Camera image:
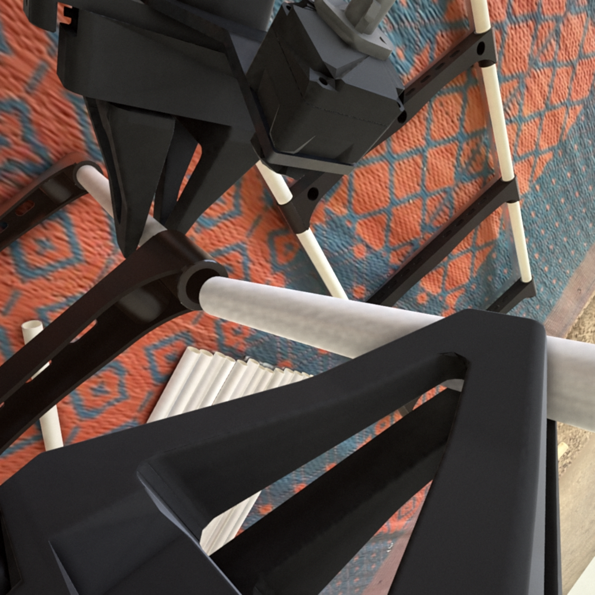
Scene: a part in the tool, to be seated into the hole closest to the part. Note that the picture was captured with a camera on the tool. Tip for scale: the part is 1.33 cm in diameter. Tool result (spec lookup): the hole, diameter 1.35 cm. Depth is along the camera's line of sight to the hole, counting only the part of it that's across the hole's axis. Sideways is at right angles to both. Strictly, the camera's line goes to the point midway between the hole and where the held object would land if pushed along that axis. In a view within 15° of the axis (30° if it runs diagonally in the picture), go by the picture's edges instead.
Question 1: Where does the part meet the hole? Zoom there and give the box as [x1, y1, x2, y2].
[150, 220, 330, 400]
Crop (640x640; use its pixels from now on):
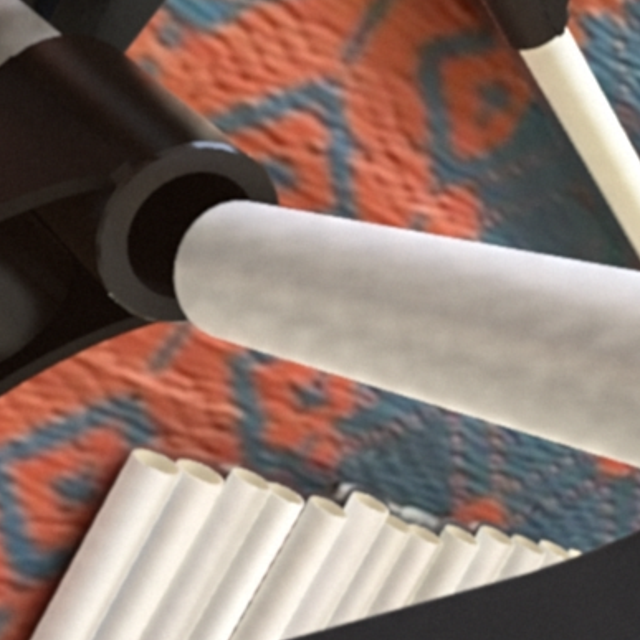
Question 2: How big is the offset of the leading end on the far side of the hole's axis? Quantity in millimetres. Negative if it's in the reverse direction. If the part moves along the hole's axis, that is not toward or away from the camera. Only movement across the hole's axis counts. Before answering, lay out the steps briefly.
Leading end at (237, 270), hole at (192, 235)
Gap along the axis ≈ 7.4 mm
Pushed straight in, it lands at (205, 241)
Its miss has a component of 13.1 px farther from the camera
Scale that way ≈ 8.55 px/mm
Offset = 13.1 / 8.55 = 1.5 mm
=> +1.5
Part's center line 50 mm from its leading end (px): (599, 358)
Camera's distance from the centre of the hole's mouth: 16.2 cm
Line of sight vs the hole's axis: 33°
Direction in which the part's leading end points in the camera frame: [-0.66, -0.13, 0.74]
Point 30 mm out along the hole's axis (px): (337, 369)
